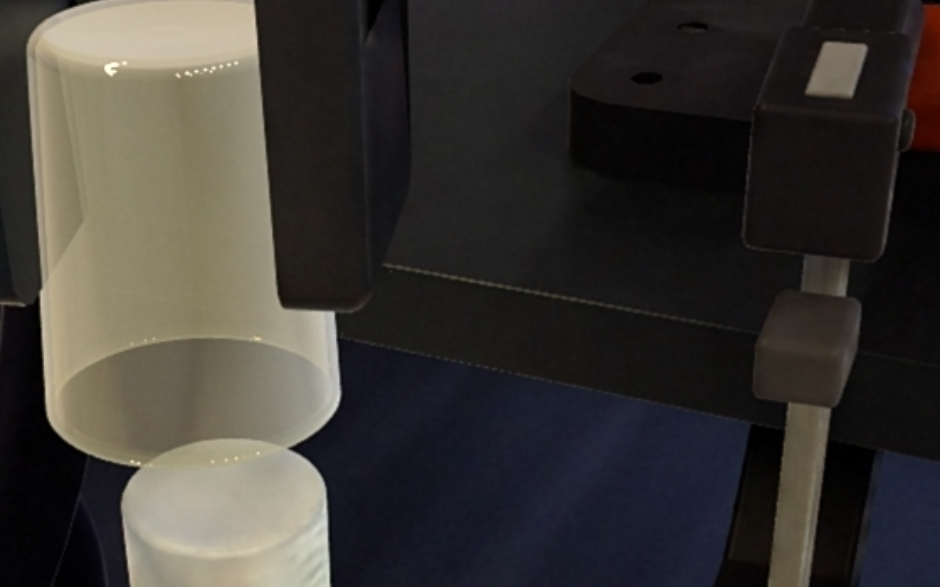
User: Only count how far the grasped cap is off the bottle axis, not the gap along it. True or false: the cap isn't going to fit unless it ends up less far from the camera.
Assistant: True

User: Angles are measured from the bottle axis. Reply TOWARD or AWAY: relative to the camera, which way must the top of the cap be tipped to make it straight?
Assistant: TOWARD

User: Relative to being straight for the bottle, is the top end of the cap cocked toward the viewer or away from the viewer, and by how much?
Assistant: Away from the viewer, 5°

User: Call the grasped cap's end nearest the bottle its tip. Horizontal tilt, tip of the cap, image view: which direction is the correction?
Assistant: Right

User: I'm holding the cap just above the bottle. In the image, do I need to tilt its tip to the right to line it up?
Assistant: Yes

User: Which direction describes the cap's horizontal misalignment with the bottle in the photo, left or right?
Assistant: Left
